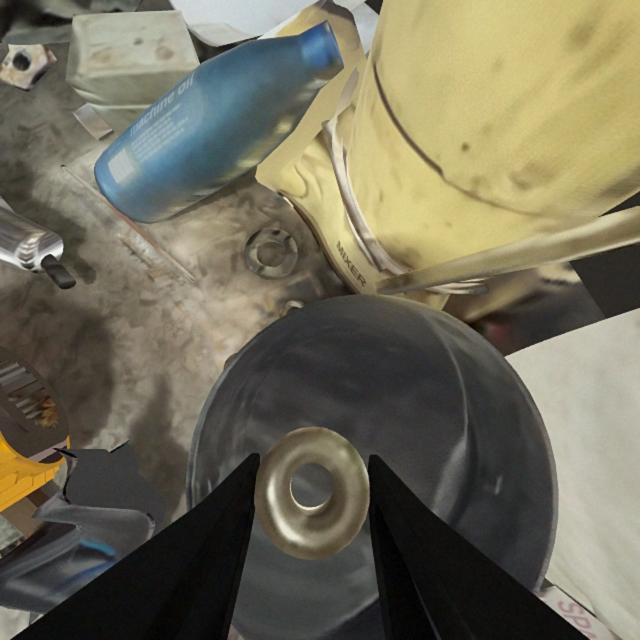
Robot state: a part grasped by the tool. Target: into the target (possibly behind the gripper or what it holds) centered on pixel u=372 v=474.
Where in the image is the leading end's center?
(312, 482)
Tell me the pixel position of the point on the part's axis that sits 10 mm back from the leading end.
(312, 488)
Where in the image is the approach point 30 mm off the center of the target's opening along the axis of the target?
(391, 510)
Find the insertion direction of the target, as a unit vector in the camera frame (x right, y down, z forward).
[-0.01, 0.16, 0.99]
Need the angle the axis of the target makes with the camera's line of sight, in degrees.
22°
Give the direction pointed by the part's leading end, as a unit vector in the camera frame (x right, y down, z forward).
[-0.02, 0.33, 0.94]
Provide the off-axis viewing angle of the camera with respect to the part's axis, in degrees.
11°
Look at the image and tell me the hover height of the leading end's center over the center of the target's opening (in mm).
12.3 mm
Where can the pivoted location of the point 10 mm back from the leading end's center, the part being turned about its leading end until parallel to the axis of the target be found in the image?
(311, 494)
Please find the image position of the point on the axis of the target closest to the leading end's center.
(379, 486)
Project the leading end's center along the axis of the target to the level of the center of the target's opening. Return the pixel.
(312, 470)
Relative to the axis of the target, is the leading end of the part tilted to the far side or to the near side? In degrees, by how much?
Far side, 10°
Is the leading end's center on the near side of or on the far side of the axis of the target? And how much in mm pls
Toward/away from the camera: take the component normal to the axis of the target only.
Near side, 7.8 mm
